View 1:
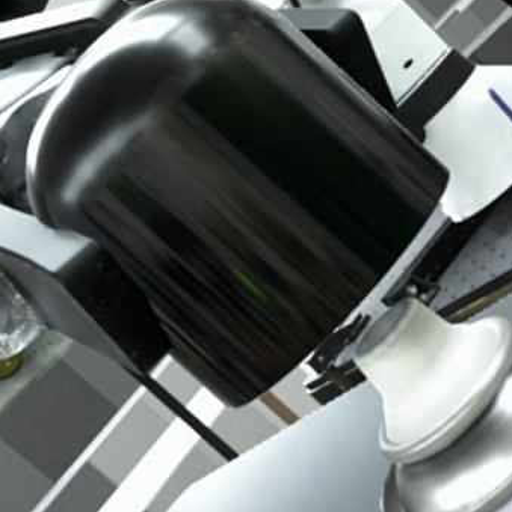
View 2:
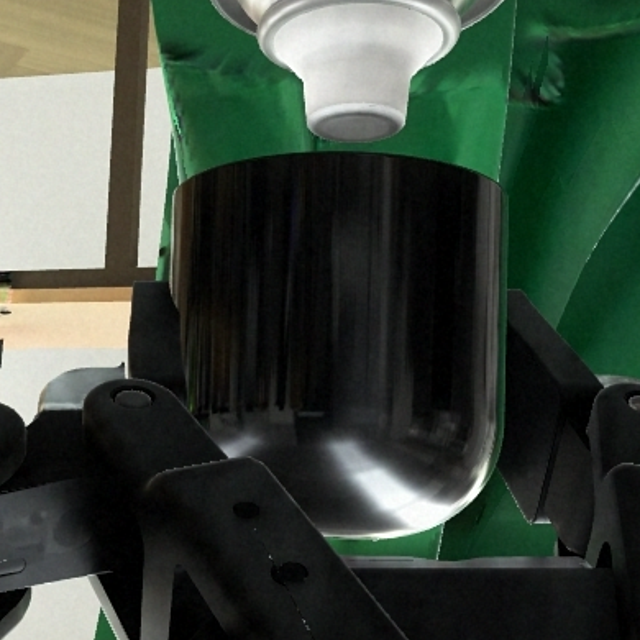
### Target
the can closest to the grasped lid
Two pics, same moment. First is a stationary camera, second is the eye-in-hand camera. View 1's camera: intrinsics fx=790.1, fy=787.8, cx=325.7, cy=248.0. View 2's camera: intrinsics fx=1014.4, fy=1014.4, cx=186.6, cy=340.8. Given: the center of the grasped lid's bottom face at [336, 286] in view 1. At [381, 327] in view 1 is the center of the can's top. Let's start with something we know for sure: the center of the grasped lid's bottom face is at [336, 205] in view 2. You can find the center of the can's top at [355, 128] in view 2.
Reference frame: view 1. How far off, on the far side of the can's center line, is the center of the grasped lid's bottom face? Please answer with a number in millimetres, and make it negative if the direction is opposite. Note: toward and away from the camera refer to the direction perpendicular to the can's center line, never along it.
-5
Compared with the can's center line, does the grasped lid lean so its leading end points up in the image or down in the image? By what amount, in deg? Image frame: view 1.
0.4 deg up
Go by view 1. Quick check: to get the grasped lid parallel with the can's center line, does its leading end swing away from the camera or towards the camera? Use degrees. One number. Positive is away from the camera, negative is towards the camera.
-0.2
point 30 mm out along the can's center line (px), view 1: [255, 209]
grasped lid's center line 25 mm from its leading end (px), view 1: [225, 183]
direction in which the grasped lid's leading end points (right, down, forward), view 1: [0.73, 0.68, 0.11]
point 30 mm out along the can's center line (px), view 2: [352, 312]
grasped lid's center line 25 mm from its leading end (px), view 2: [332, 357]
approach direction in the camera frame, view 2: [0.04, -0.99, 0.15]
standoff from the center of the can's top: 12 mm
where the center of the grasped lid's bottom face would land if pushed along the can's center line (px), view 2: [337, 136]
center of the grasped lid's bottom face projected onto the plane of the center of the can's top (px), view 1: [385, 332]
